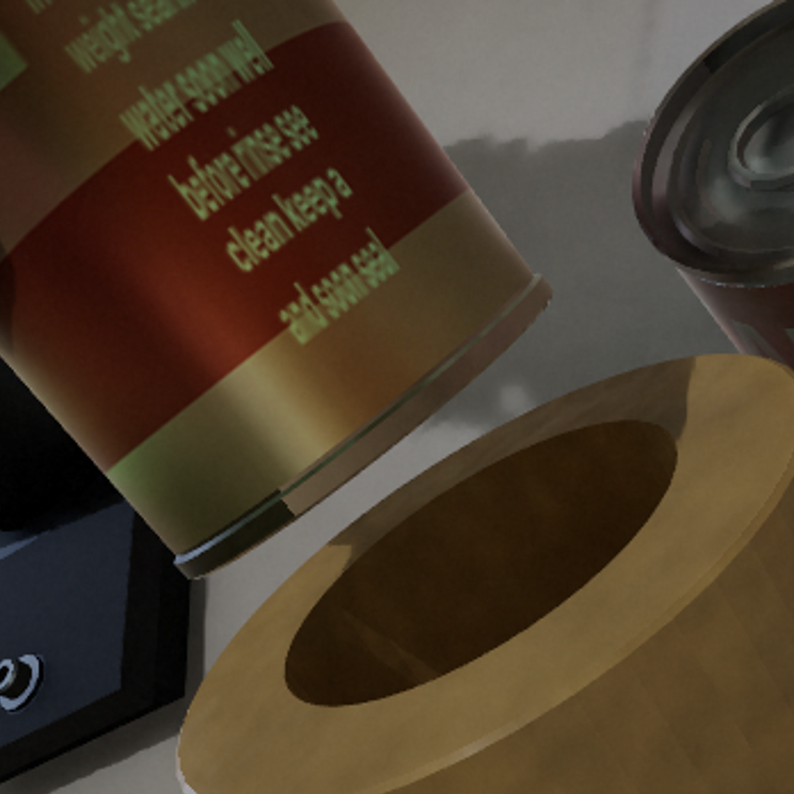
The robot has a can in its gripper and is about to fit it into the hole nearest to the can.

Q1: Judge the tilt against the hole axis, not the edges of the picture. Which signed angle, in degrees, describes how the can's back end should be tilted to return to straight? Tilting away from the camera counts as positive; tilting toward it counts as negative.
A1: -8°

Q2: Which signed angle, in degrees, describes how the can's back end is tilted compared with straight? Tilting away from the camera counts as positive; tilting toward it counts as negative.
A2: +8°

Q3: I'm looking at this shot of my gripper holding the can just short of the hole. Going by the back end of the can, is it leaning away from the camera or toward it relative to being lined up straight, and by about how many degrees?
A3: Away from the camera, 8°

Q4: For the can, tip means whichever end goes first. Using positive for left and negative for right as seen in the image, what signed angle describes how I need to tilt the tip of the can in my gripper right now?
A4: 5°

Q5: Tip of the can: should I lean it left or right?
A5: Left.

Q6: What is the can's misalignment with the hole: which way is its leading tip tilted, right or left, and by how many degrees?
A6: Right, 5 degrees

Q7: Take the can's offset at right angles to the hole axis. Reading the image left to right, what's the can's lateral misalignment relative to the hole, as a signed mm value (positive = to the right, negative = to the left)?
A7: -2.4 mm

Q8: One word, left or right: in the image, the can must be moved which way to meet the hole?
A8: right

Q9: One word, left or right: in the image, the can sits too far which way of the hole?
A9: left
